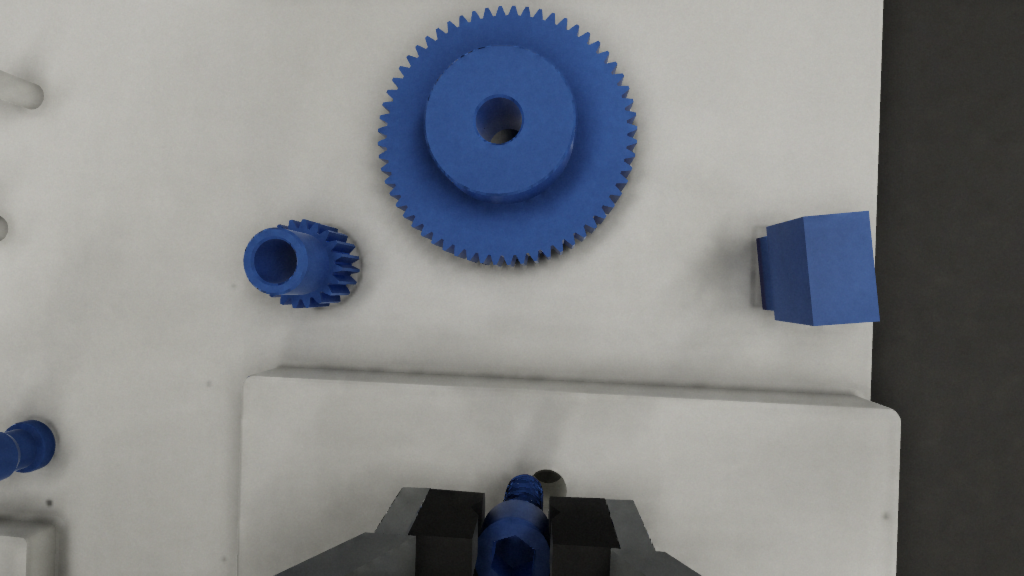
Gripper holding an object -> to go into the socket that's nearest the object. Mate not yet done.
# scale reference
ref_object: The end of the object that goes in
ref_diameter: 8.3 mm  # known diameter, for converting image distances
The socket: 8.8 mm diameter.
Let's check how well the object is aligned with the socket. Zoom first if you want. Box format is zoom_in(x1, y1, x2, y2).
zoom_in(470, 396, 650, 576)
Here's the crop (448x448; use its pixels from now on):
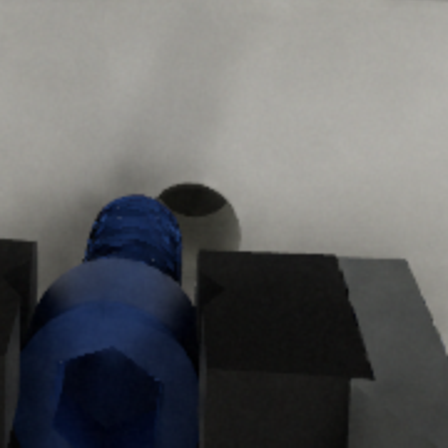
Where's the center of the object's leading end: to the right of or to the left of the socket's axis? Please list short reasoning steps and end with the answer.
Leading end at [136, 239], socket at [190, 232]
Gap along the axis ≈ 4.4 mm
Pushed straight in, it lands at [139, 218]
Its miss has a component of 52.3 px to the left
Scale that way ≈ 10.87 px/mm
Offset = 52.3 / 10.87 = 4.8 mm
Final answer: left
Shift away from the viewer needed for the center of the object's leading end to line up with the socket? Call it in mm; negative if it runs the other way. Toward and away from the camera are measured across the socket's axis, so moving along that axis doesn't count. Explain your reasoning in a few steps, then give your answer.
Leading end at [136, 239], socket at [190, 232]
Gap along the axis ≈ 4.4 mm
Pushed straight in, it lands at [139, 218]
Its miss has a component of 6.7 px toward the viewer
Scale that way ≈ 10.77 px/mm
Offset = 6.7 / 10.77 = 0.6 mm
Final answer: 0.6
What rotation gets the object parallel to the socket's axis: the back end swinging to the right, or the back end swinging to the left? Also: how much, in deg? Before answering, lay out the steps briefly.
Leading end at [136, 239]
20 mm back along its center line: [116, 343]
If it were straight, that would be at [117, 362]
The difference has a component of 2.3 px to the left
At about 14.01 px/mm, that's 2.3 / 14.01 = 0.2 mm
Its back end leans asin(0.2 / 20) = 1° that way, so its leading end points to the right
Final answer: right, 1°
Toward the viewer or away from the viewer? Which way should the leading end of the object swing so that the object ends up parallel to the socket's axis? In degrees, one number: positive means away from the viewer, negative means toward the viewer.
-4
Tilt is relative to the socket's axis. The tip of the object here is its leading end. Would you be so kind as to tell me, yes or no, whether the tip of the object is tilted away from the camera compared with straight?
Yes
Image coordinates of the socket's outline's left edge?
[142, 225]
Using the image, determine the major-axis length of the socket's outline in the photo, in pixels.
98 px
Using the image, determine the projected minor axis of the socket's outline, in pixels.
94 px
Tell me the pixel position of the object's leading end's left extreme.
[90, 232]
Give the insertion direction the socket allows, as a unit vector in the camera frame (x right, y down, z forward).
[0.10, 0.00, 1.00]
